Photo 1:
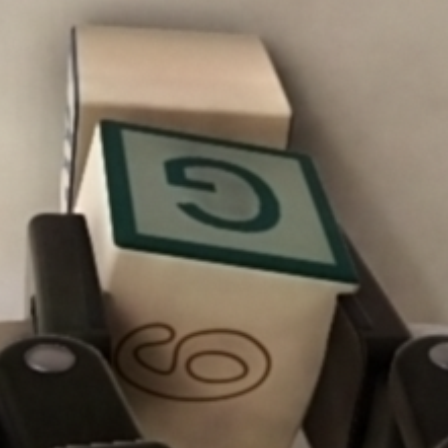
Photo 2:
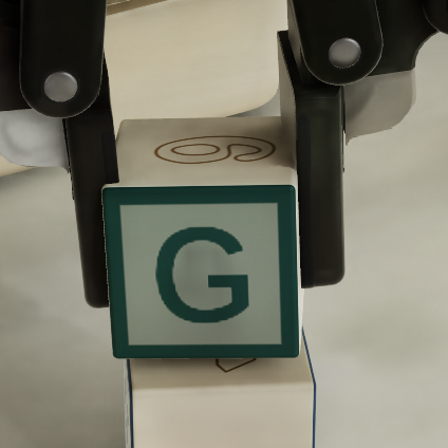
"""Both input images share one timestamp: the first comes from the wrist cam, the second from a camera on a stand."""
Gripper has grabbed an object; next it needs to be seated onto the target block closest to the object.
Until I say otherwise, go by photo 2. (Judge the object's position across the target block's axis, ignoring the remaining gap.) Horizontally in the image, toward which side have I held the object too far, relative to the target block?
The left.

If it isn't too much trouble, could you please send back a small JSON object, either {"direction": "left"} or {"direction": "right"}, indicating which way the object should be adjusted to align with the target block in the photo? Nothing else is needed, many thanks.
{"direction": "right"}

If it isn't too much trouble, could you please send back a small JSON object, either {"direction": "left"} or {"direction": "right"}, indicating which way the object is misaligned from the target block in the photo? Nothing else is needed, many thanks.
{"direction": "left"}

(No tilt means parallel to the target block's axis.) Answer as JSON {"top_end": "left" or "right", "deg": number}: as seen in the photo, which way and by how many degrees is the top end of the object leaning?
{"top_end": "left", "deg": 2}

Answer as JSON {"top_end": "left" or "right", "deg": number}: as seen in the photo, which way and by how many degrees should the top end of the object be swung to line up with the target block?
{"top_end": "right", "deg": 2}

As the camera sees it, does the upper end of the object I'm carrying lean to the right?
No

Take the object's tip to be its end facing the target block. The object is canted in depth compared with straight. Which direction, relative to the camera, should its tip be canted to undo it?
Away from the camera

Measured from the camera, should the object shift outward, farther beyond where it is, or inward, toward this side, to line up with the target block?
Inward

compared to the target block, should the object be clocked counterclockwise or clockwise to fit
counterclockwise

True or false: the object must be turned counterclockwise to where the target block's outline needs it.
True

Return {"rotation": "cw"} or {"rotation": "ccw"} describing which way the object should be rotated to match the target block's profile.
{"rotation": "ccw"}

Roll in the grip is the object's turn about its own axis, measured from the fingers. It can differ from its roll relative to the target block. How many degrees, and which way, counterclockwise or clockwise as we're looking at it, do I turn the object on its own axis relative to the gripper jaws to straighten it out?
8 degrees counterclockwise

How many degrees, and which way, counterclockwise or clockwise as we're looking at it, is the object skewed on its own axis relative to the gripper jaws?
8 degrees clockwise

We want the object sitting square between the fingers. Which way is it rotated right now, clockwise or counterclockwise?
Right now it's rotated clockwise, by 8°.
